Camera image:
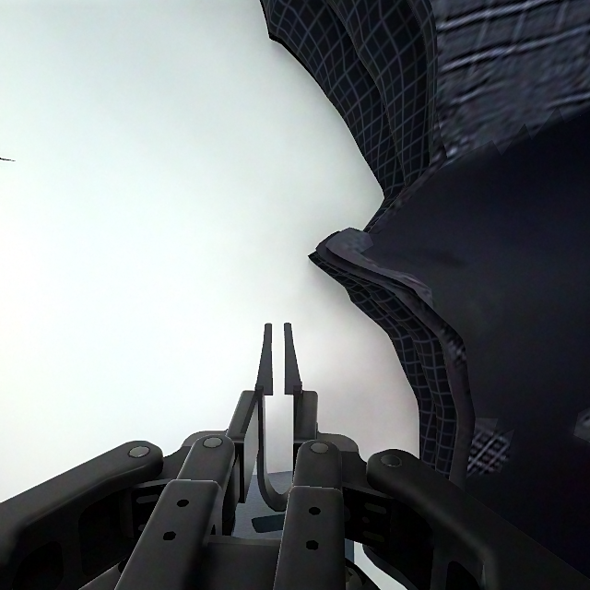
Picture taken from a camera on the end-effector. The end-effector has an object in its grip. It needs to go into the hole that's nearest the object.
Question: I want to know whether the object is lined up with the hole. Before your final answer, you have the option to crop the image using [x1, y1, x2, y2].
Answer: [190, 370, 400, 580]
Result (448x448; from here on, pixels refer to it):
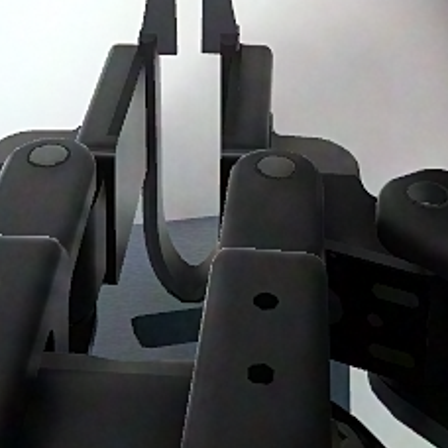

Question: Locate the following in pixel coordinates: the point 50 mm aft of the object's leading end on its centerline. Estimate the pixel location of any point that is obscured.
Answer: (189, 49)

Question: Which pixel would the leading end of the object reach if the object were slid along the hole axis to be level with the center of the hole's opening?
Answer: (192, 325)

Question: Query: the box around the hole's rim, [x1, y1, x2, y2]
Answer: [127, 301, 261, 350]

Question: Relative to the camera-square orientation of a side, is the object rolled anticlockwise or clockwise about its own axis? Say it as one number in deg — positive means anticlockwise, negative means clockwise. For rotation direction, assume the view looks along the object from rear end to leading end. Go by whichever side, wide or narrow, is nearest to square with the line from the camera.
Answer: -6.2

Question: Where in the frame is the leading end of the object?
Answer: (192, 290)

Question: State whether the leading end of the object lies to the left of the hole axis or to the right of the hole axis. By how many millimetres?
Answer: 0 mm

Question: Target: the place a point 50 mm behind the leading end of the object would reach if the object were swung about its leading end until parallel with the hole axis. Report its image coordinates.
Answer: (191, 20)

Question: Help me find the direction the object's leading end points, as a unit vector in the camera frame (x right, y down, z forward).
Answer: [0.00, 0.96, 0.27]

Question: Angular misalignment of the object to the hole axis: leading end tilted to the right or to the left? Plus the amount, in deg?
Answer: Right, 0.3 degrees

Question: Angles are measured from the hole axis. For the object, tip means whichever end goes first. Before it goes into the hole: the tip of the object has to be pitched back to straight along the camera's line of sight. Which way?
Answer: Toward the lens

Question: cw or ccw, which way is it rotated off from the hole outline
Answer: cw

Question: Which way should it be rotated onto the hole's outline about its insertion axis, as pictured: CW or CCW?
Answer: CCW

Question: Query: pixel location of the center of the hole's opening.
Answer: (193, 324)
